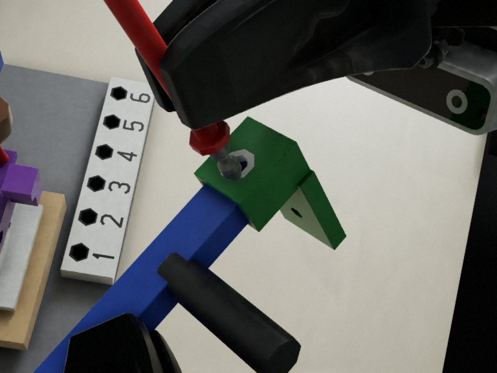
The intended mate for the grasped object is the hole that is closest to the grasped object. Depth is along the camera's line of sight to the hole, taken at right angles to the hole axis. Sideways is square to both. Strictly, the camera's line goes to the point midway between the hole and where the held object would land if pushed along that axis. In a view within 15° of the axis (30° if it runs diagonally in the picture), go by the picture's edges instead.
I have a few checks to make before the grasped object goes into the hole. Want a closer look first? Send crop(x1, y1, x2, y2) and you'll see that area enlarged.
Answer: crop(170, 80, 320, 230)
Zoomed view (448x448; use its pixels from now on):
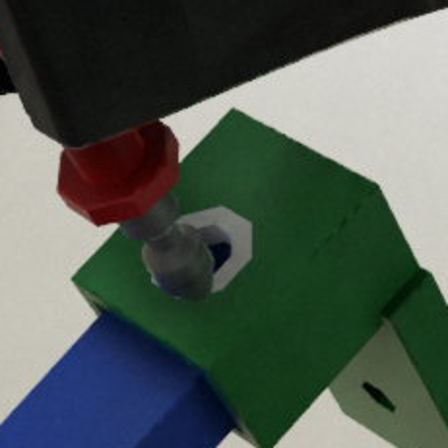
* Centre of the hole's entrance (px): (201, 252)
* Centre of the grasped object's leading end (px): (199, 290)
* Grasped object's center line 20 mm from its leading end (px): (118, 167)
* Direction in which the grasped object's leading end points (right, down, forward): [0.36, 0.56, 0.75]
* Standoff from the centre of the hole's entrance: 2.9 mm
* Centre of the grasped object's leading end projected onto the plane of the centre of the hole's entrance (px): (209, 307)
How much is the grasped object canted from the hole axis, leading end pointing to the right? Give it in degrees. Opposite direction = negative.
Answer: 0
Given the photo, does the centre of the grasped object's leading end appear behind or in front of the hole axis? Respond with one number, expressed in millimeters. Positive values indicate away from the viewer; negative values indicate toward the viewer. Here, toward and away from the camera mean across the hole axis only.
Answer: -7.0
